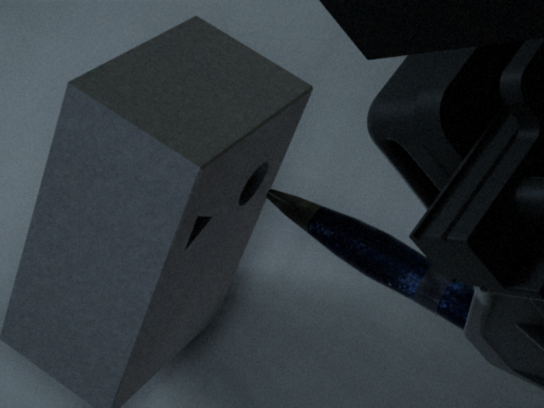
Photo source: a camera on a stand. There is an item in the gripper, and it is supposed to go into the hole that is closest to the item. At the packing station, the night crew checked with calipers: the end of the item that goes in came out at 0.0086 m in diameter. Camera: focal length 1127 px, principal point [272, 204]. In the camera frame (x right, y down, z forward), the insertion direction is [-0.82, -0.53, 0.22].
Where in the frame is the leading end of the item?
[269, 193]
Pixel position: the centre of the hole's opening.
[253, 183]
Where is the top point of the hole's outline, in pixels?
[267, 162]
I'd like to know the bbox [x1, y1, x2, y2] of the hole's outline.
[238, 161, 268, 205]
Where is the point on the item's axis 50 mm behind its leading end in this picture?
[443, 292]
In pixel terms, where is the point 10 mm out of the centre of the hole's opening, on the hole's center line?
[286, 205]
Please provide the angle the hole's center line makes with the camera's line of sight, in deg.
75.7 deg
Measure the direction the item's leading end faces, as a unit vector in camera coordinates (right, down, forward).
[-0.81, -0.47, 0.35]
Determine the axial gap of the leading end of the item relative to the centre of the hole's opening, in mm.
4 mm
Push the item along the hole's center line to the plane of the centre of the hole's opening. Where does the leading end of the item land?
[254, 183]
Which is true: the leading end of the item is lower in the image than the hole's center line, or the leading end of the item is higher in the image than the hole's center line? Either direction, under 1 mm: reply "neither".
neither
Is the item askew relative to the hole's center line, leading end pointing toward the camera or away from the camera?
away
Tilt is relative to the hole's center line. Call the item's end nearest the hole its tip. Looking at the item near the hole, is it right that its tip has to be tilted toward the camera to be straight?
Yes
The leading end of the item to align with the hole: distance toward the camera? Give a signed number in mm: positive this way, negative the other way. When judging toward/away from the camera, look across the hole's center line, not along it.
0
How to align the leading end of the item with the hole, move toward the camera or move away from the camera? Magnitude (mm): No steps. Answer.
0 mm
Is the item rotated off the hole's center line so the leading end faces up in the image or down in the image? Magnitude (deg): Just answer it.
down, 2.7 deg
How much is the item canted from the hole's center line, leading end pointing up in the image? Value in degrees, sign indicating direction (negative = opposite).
-2.7
